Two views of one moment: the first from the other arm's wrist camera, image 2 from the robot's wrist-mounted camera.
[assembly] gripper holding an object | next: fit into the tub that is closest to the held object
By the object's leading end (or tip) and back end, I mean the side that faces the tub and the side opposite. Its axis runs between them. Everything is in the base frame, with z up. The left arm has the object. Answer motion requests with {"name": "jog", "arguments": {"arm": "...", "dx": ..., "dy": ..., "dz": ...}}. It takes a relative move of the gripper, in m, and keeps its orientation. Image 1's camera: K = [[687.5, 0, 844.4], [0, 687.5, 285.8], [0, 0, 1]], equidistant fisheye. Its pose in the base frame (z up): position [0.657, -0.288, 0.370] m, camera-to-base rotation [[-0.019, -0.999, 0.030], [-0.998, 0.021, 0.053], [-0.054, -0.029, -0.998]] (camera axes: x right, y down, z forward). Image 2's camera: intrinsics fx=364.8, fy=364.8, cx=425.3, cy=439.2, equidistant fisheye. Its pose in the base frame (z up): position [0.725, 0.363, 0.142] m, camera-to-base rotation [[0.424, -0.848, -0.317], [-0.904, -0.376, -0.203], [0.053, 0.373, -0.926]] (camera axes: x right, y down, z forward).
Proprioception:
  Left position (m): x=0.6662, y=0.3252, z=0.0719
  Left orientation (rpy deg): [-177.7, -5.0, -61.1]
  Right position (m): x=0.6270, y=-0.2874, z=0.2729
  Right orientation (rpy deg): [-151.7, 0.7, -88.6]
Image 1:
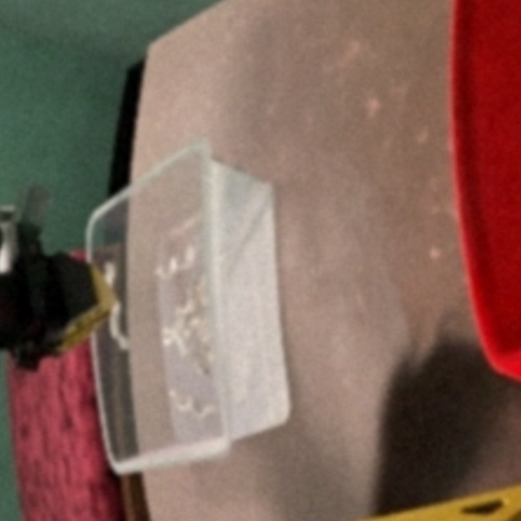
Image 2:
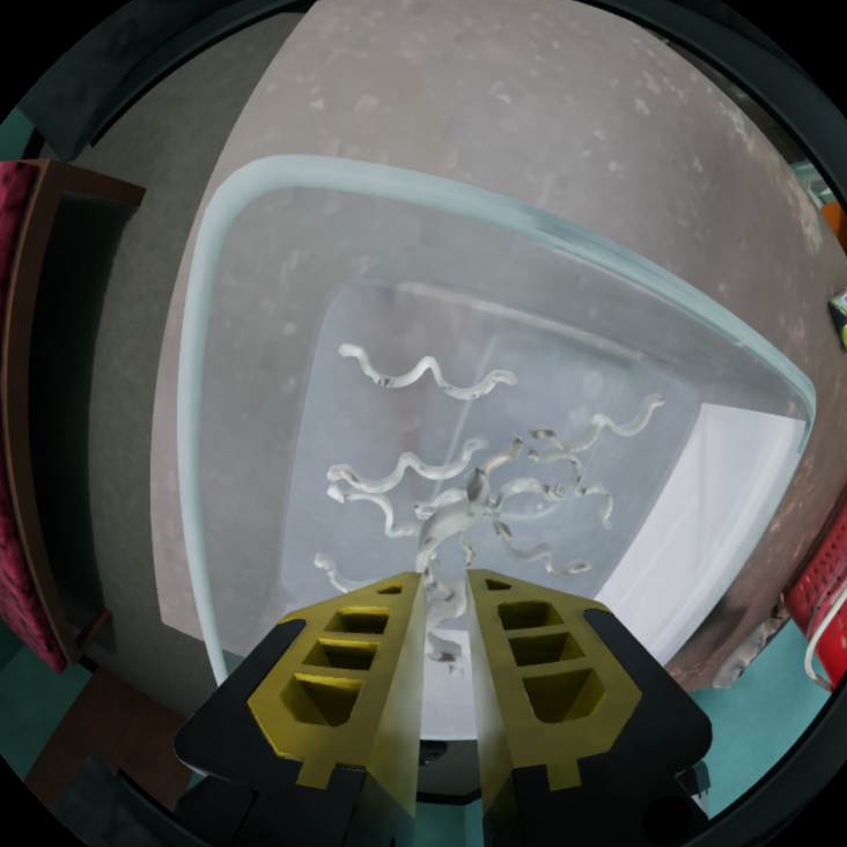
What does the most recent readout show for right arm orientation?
[-151.7, 0.7, -88.6]
